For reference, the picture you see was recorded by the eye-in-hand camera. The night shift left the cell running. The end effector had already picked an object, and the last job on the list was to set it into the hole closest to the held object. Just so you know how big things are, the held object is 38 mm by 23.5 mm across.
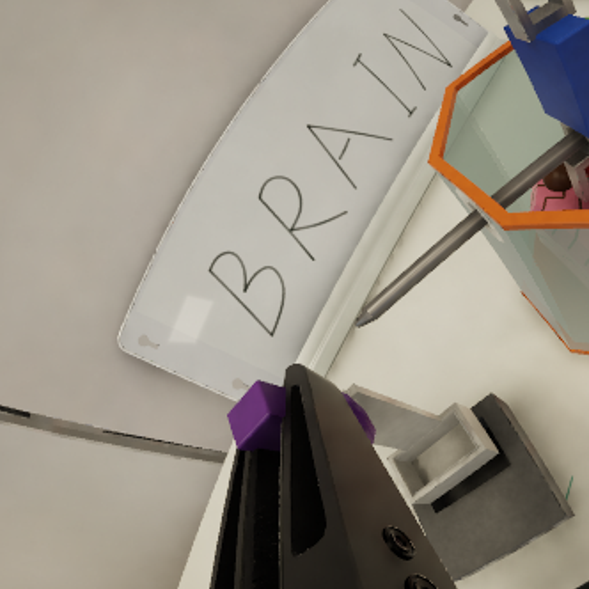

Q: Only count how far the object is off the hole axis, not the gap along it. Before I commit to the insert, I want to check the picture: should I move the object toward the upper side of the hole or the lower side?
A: Move it toward the lower side in the picture.

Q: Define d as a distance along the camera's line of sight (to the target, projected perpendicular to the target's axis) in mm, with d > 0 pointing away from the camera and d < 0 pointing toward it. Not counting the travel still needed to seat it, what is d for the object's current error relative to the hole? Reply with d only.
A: 1.8

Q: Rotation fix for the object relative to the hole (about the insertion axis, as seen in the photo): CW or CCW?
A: CW

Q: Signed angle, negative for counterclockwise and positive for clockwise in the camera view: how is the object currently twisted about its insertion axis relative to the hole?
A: -2°

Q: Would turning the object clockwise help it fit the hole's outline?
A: Yes.
